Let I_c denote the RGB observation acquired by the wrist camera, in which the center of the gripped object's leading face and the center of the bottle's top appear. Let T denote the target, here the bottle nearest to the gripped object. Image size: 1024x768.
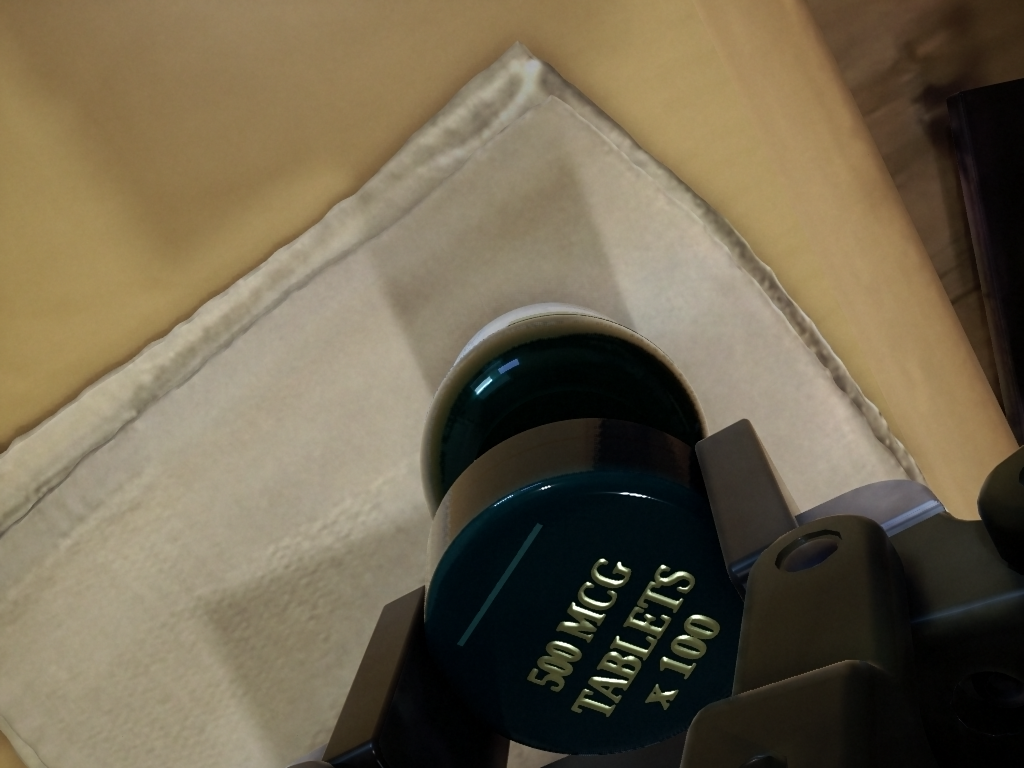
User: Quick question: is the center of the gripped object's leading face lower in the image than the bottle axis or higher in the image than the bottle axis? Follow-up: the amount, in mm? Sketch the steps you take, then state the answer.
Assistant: Leading end at (585, 558), bottle at (573, 493)
Gap along the axis ≈ 23.0 mm
Pushed straight on, it lands at (576, 517)
Its miss has a component of 23.7 px down in the image
Scale that way ≈ 6.71 px/mm
Offset = 23.7 / 6.71 = 3.5 mm
Answer: Lower, 3.5 mm
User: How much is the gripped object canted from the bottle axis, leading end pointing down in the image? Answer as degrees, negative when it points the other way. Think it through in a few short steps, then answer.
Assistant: Leading end at (585, 558)
10 mm back along its center line: (594, 606)
If it were straight, that would be at (590, 580)
The difference has a component of 26.9 px down in the image
At about 8.38 px/mm, that's 26.9 / 8.38 = 3.2 mm
Its back end leans asin(3.2 / 10) = 19° that way, so its leading end points up in the image
Answer: -19
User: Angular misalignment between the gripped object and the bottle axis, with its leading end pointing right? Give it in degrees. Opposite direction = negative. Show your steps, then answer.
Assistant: Leading end at (585, 558)
10 mm back along its center line: (594, 606)
If it were straight, that would be at (590, 580)
The difference has a component of 3.6 px right
At about 8.6 px/mm, that's 3.6 / 8.6 = 0.4 mm
Its back end leans asin(0.4 / 10) = 2° that way, so its leading end points left
Answer: -2
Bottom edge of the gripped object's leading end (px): (579, 684)
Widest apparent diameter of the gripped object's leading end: 318 px
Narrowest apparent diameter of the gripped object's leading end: 266 px
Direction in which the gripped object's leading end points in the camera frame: [-0.03, -0.41, 0.91]
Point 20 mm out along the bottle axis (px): (580, 525)
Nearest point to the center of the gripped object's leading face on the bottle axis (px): (582, 530)
